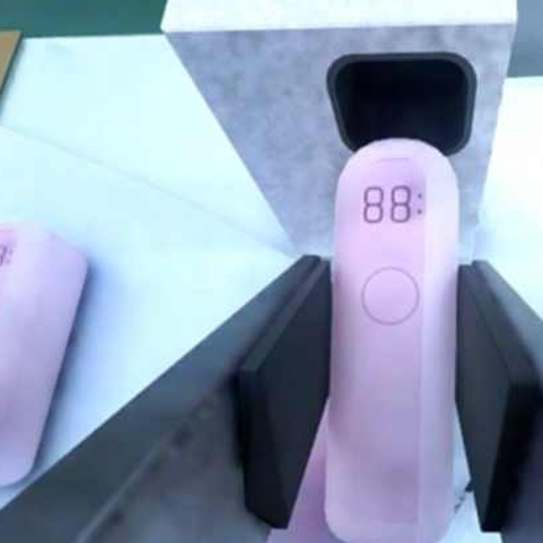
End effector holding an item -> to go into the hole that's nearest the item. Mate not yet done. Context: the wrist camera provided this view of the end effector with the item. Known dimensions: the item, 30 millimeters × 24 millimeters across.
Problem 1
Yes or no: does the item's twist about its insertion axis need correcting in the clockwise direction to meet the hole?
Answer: Yes
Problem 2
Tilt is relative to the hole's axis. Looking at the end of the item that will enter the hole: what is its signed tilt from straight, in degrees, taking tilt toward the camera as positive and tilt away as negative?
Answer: 12°
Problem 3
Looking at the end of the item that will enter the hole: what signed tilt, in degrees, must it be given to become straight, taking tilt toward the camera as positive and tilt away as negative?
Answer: -12°
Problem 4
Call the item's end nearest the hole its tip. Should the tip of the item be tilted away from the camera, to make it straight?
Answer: Yes
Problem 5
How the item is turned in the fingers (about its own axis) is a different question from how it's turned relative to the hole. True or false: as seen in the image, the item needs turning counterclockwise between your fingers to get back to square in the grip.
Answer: False
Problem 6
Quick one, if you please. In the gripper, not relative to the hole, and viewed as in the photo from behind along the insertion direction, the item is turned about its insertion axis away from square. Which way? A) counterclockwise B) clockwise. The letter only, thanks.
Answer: A
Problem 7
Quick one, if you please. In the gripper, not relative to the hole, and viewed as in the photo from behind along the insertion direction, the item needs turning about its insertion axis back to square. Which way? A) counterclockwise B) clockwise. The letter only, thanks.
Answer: B
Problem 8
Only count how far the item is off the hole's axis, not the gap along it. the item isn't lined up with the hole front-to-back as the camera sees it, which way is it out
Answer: back, away from the camera
